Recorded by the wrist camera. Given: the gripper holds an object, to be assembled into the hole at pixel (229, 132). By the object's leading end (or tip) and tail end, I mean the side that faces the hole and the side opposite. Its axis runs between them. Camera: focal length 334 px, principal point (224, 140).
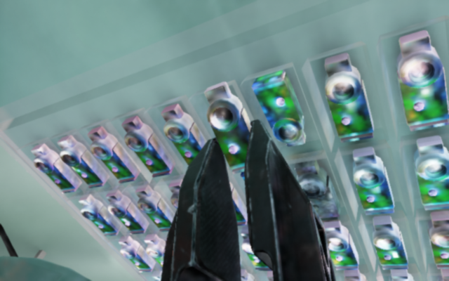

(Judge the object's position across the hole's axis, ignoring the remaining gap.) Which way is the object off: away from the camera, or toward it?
toward
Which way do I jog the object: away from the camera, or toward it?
away
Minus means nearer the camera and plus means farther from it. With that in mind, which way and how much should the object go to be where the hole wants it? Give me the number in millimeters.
+12 mm
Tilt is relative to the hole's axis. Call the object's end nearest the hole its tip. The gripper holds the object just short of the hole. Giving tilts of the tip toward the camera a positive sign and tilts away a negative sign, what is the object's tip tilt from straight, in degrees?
-15°
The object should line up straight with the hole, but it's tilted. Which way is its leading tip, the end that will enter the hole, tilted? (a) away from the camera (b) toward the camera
a
